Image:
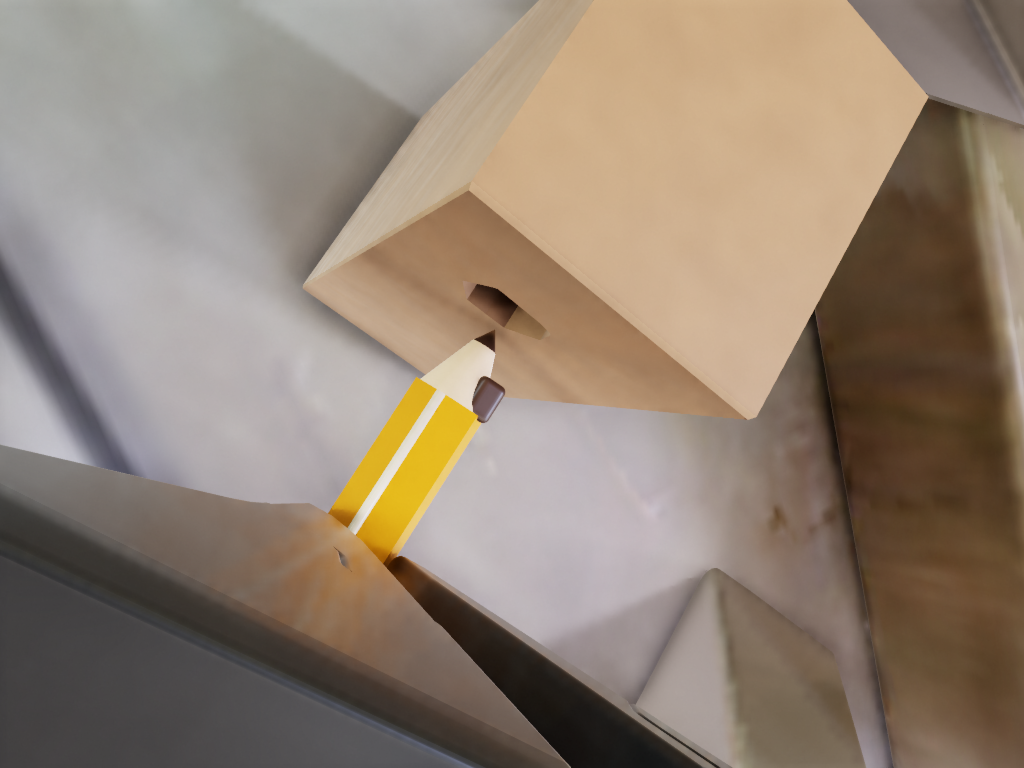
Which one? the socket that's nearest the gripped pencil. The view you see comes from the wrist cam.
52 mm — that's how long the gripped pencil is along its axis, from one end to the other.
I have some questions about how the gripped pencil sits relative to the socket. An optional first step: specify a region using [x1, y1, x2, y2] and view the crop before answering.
[230, 240, 590, 600]
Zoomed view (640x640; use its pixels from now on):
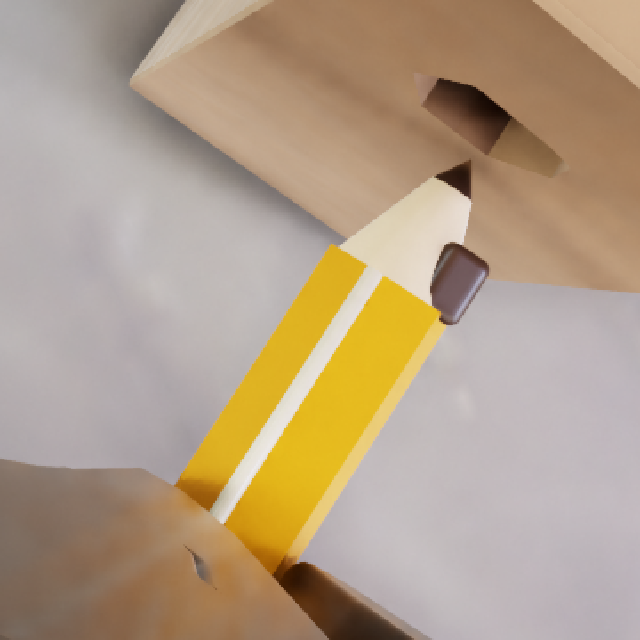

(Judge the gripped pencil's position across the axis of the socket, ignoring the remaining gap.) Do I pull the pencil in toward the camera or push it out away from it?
Pull it in toward the camera, 8.7 mm.

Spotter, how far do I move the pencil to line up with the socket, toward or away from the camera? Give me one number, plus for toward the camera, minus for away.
+8.7 mm

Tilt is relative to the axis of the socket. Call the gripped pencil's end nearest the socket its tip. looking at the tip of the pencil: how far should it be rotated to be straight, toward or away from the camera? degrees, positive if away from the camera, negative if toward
+7°

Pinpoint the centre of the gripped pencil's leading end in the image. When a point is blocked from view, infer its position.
(471, 159)

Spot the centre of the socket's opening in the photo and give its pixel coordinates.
(486, 126)

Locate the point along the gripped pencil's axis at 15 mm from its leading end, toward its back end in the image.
(351, 345)

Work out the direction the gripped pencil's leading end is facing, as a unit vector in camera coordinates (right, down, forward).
[0.53, -0.84, 0.09]

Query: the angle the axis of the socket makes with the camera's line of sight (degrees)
74

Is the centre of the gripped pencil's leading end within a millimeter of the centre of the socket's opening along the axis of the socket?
Yes

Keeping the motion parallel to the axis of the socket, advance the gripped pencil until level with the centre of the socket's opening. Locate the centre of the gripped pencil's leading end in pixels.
(471, 158)

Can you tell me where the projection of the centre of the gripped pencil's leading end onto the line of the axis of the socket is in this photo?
(486, 127)
